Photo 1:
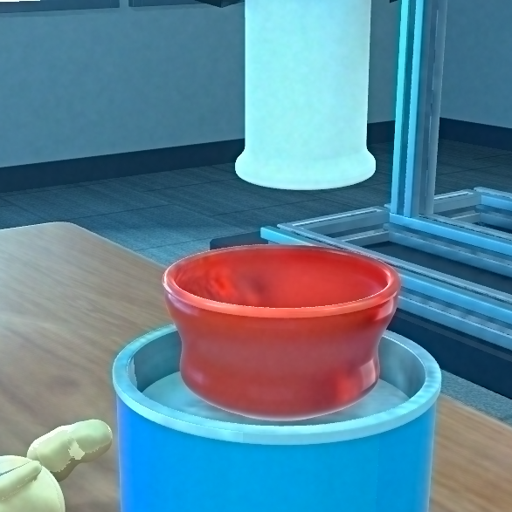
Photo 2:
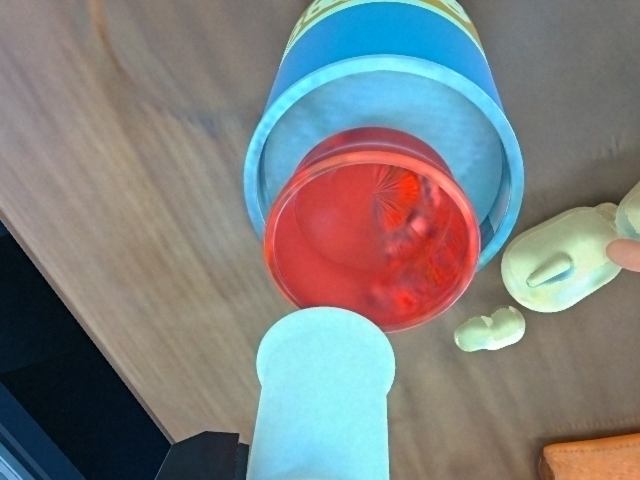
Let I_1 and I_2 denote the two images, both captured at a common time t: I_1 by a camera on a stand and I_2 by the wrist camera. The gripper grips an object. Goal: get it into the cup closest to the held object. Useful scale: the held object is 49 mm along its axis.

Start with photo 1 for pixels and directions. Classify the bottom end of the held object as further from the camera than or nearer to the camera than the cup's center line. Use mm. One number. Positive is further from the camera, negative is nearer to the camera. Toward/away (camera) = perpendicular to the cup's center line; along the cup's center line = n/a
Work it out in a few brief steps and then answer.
Photo 1: leading end at [304, 171], cup at [280, 273]
Photo 2: leading end at [325, 362], cup at [370, 252]
Let g be the gap along the axis, d the offset away from photo 1's camera, and s the offset to the right in photo 1
s ≈ 4.6 mm
In photo 1 it looks 21.7 mm out along the axis: 0.96 g + 0.28 d = 21.7
In photo 2 it looks 23.8 mm out along the axis: 0.55 g + 0.81 d - 0.2 s = 23.8
Solving: g = 17.1 mm, d = 18.9 mm
Answer: 18.9

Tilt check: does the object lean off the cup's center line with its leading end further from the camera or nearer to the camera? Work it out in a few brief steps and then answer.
If it were straight, the object would be seen about 79° from end-on
It's seen about 75° from end-on
Its tail end leans 79 - 75 = 4° nearer to the camera, so its leading end points further from the camera
Answer: Further
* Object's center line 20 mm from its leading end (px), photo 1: [306, 75]
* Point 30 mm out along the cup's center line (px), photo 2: [368, 342]
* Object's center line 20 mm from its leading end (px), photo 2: [321, 428]
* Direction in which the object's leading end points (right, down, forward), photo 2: [0.05, -0.48, 0.88]
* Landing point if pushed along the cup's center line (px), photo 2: [330, 312]
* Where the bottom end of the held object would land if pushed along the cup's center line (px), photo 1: [302, 249]
